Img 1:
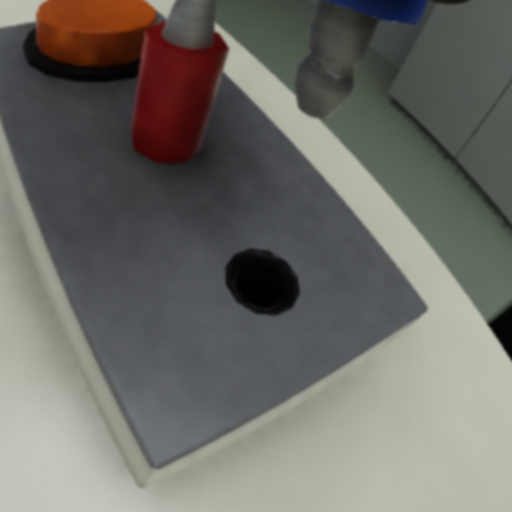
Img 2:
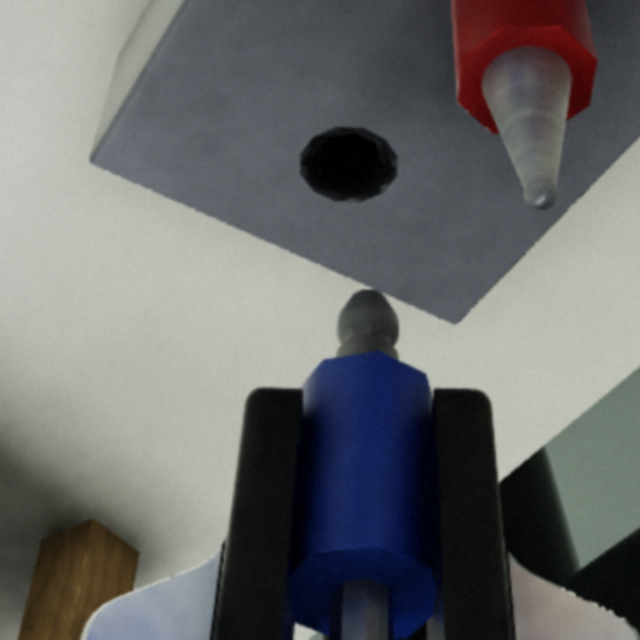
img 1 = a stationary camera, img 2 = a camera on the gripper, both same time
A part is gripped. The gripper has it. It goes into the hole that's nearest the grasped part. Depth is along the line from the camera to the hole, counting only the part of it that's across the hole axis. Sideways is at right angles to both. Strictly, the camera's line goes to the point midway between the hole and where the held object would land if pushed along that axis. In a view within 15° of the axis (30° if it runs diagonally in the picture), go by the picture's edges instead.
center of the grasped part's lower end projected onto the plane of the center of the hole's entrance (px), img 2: (371, 137)
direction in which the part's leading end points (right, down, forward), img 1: [-0.16, 0.57, 0.80]
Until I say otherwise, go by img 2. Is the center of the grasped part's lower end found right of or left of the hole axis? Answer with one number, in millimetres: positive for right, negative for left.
3.4
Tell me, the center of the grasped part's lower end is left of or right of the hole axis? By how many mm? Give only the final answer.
right, 3.4 mm
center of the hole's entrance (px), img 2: (348, 165)
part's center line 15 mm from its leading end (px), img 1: (346, 16)
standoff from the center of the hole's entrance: 35.0 mm
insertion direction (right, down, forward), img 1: [-0.23, 0.54, 0.81]
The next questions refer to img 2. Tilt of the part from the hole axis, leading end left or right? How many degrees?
right, 0.2 deg
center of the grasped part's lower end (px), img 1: (313, 110)
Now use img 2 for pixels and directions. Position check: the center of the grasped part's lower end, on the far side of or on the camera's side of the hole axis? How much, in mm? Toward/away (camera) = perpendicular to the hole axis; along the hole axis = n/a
camera's side, 5.7 mm
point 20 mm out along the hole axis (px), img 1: (302, 211)
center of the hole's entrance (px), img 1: (263, 280)
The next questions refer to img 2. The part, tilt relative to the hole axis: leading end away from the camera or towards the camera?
away
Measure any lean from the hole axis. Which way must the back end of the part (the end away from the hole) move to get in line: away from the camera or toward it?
Away from the camera
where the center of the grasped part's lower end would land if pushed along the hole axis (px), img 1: (245, 254)
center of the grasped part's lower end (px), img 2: (368, 302)
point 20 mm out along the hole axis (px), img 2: (345, 254)
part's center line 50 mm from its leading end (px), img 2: (361, 631)
